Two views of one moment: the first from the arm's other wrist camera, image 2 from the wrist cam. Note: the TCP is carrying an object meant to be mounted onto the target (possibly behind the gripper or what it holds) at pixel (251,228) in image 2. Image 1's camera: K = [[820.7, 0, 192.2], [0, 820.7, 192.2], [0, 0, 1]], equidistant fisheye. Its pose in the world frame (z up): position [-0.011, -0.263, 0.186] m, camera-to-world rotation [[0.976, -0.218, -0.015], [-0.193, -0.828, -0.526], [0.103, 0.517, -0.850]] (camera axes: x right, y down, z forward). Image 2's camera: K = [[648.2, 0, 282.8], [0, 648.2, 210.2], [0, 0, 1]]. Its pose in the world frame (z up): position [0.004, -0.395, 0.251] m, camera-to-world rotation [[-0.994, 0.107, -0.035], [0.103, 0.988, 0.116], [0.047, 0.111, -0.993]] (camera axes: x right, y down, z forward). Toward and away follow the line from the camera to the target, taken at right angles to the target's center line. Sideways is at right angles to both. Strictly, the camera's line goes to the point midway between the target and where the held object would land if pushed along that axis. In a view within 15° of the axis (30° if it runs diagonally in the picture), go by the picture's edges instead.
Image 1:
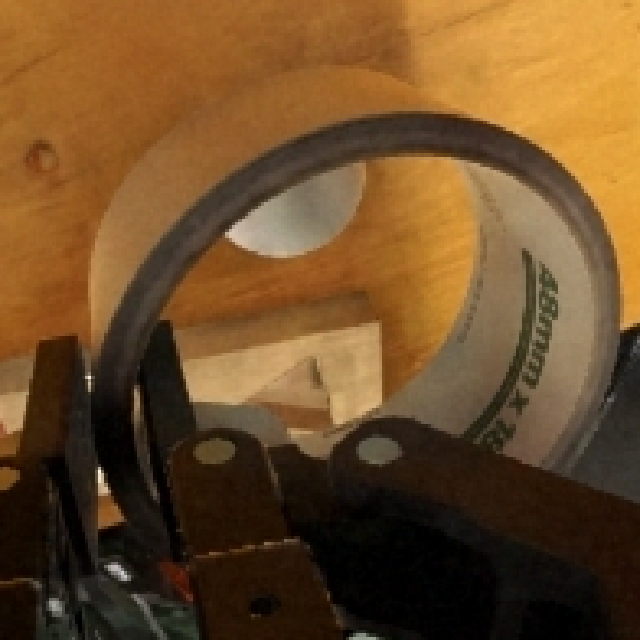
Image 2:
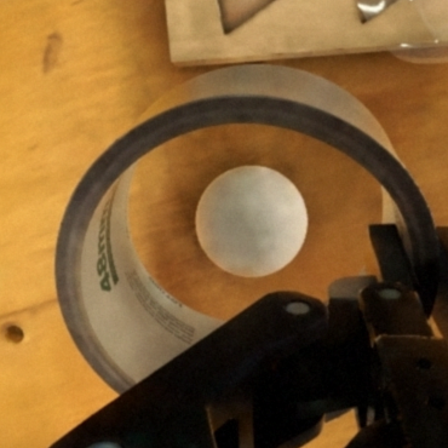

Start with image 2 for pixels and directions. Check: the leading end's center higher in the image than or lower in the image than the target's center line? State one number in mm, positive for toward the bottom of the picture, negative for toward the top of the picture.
-7.5

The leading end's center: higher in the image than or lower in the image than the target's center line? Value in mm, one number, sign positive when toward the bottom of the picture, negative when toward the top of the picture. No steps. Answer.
-7.5

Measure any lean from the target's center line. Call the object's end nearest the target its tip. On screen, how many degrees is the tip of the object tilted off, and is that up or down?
14°, up

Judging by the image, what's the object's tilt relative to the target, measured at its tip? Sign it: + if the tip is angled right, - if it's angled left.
3°

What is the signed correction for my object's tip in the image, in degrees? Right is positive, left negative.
-3°

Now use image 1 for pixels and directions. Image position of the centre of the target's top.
[298, 216]

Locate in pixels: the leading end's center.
[310, 282]

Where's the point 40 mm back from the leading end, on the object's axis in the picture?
[372, 374]

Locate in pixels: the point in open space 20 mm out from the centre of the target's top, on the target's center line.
[319, 271]

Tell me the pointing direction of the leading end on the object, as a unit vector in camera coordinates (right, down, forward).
[-0.14, -0.29, 0.95]

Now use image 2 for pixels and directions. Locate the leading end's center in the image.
[253, 210]

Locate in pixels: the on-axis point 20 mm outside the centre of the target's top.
[251, 238]

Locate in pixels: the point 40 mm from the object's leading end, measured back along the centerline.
[244, 266]

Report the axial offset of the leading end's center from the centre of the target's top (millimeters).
13.9 mm

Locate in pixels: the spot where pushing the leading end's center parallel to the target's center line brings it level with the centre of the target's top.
[253, 206]

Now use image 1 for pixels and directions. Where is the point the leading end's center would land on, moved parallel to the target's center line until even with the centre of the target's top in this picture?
[296, 245]

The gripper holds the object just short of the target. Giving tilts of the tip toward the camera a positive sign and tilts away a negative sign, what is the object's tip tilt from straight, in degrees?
-13°

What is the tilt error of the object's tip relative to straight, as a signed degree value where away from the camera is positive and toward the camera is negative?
+13°

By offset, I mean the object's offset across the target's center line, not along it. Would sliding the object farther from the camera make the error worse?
Yes

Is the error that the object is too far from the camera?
Yes

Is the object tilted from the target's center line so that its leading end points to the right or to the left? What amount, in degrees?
left, 7°

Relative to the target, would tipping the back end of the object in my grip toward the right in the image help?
No
